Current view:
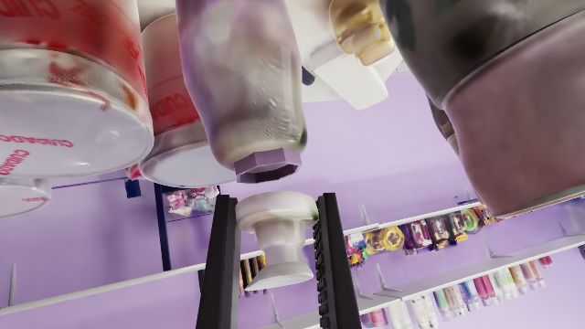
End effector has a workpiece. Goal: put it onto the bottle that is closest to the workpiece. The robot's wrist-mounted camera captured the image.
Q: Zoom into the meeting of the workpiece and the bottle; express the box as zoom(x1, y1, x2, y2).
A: zoom(150, 109, 370, 329)
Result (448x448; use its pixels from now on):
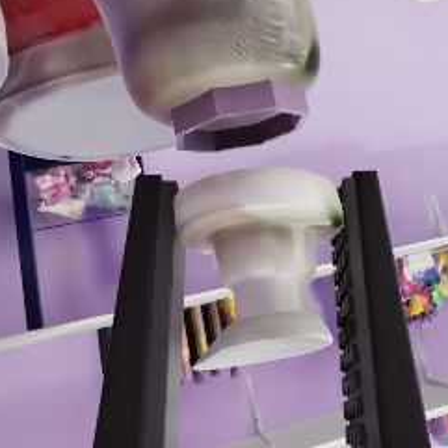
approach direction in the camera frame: [-0.22, -0.93, 0.28]

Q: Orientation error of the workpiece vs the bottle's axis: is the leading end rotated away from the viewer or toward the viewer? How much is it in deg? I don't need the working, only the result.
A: away, 10.3°

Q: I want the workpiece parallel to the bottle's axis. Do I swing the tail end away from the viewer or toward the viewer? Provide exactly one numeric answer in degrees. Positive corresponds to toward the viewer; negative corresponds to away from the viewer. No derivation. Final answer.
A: -10.3
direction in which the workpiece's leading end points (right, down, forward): [-0.09, -0.89, 0.45]

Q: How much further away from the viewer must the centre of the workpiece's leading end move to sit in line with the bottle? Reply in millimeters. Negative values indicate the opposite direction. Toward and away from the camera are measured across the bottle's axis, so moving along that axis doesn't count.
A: -6.1

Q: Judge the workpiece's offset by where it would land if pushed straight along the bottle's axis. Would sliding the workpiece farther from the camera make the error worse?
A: Yes
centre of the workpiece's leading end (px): (255, 196)
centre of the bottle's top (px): (241, 132)
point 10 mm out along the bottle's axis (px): (252, 184)
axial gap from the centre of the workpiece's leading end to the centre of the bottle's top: 11.3 mm
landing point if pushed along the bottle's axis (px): (244, 140)
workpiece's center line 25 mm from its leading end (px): (265, 333)
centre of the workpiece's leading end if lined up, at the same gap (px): (254, 191)
